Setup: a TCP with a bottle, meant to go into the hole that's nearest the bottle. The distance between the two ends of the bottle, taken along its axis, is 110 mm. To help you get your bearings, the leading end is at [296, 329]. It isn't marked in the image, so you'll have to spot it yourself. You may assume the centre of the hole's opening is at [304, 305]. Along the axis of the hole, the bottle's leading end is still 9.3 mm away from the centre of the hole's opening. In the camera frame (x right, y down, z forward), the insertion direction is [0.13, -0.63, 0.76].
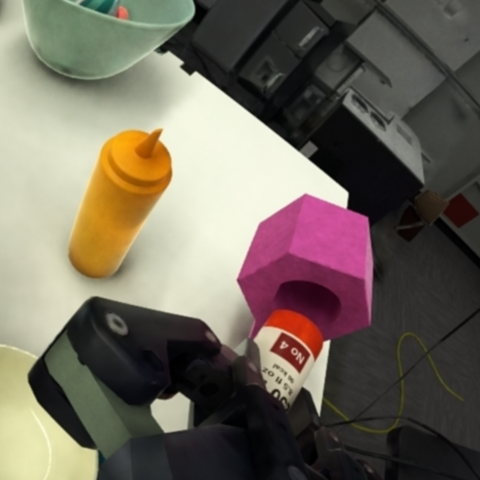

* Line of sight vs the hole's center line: 52°
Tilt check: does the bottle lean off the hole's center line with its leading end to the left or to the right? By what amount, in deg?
16° right
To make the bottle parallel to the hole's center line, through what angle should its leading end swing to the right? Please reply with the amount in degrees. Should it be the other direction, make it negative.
-16
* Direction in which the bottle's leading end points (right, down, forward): [0.38, -0.53, 0.76]
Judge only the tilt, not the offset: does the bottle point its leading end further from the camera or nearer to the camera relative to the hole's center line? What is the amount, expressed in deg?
2° further
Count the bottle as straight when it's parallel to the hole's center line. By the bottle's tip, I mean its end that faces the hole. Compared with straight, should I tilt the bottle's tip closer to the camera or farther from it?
Closer to the camera.
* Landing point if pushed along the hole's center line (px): [299, 315]
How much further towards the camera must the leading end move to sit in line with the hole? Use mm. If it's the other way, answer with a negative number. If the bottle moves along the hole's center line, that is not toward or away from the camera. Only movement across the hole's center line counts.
9.8
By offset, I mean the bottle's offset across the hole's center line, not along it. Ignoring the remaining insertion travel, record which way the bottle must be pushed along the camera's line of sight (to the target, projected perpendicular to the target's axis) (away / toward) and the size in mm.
Toward, 9.8 mm
